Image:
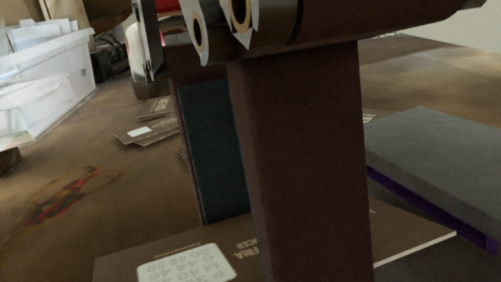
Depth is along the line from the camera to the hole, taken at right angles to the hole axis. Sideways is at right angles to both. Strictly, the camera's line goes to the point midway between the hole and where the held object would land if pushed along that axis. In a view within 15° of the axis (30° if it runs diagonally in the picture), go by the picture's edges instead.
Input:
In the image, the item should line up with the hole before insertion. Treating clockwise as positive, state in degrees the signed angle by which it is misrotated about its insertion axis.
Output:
-11°
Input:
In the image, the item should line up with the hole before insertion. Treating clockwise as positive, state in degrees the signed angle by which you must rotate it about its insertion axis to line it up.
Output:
+11°
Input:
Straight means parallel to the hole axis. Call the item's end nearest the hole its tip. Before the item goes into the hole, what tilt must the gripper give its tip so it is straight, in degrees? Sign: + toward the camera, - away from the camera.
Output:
+4°
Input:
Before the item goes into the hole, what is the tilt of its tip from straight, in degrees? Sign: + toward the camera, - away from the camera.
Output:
-4°
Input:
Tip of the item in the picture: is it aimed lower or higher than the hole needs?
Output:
lower
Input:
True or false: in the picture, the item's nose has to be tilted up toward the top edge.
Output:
True
